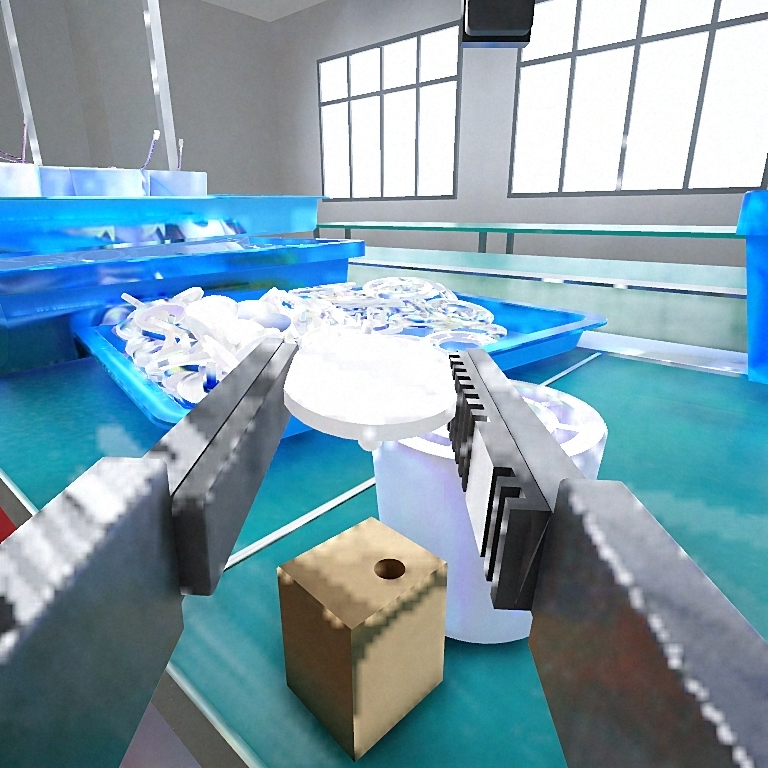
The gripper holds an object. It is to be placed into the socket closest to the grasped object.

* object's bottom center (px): (370, 446)
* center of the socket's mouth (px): (389, 568)
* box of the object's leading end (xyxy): [358, 439, 381, 453]
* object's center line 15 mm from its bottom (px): (373, 378)
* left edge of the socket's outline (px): (373, 568)
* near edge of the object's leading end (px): (369, 453)
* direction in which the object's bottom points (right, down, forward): [-0.05, 0.87, 0.49]
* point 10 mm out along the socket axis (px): (389, 527)
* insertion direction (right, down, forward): [0.00, 0.95, 0.32]
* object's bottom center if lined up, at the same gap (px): (389, 449)
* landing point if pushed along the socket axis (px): (371, 563)
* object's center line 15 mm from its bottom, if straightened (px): (369, 372)
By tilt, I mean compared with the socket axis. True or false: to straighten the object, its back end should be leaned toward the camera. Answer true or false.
false
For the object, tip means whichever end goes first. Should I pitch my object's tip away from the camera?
No.
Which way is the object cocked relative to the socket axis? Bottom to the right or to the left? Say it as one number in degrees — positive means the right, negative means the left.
-3
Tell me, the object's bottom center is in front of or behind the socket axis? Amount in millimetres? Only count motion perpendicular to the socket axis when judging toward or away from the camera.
behind, 2 mm
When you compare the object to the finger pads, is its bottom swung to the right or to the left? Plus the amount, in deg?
0°
